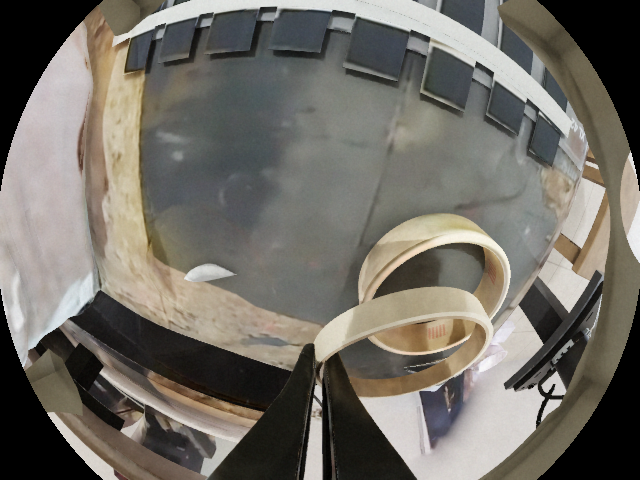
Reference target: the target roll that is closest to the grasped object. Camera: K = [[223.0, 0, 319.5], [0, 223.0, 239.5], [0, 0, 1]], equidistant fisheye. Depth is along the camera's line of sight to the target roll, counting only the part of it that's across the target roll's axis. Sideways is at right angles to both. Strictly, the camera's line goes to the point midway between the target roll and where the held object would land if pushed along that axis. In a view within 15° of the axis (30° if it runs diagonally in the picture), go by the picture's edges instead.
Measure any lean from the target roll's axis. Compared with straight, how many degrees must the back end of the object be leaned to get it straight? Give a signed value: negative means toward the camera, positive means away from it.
-6.5°
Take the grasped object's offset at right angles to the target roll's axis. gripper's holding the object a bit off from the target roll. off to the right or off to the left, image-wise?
to the left
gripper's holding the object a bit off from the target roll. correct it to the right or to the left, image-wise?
to the right
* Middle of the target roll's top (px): [441, 308]
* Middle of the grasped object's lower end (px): [401, 349]
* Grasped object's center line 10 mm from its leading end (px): [405, 366]
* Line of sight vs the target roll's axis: 50.3°
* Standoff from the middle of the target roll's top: 18.6 mm
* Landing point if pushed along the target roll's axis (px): [396, 321]
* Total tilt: 6.7°
